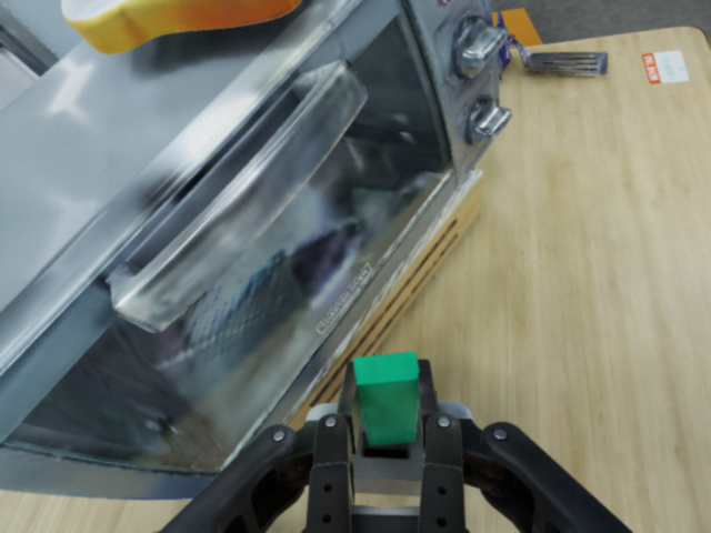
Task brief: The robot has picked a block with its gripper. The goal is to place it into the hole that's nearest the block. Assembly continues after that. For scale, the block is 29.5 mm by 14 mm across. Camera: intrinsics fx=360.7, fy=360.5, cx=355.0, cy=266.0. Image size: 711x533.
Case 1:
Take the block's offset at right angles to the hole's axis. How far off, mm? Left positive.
-3.3 mm
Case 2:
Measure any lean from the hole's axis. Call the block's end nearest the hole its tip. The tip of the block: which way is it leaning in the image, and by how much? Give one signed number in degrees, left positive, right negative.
-2°
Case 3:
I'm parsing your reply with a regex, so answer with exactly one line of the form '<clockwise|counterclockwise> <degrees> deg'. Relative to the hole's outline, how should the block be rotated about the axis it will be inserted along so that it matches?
clockwise 7 deg
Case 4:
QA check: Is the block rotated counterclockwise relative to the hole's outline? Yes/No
Yes
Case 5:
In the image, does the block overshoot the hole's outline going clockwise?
No.
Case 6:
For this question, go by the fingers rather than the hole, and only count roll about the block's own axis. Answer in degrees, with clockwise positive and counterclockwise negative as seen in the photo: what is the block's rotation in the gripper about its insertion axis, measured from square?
-6°
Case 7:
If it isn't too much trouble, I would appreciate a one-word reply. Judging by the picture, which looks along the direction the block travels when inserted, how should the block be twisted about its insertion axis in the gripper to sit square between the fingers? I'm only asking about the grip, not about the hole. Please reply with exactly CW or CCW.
CW
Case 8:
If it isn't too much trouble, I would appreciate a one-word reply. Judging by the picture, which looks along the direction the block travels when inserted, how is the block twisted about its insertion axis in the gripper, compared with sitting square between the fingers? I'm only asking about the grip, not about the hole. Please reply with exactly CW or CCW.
CCW
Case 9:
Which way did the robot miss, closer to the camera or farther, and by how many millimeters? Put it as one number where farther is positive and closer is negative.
+6.9 mm
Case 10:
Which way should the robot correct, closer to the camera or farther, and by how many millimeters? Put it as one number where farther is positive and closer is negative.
-6.9 mm
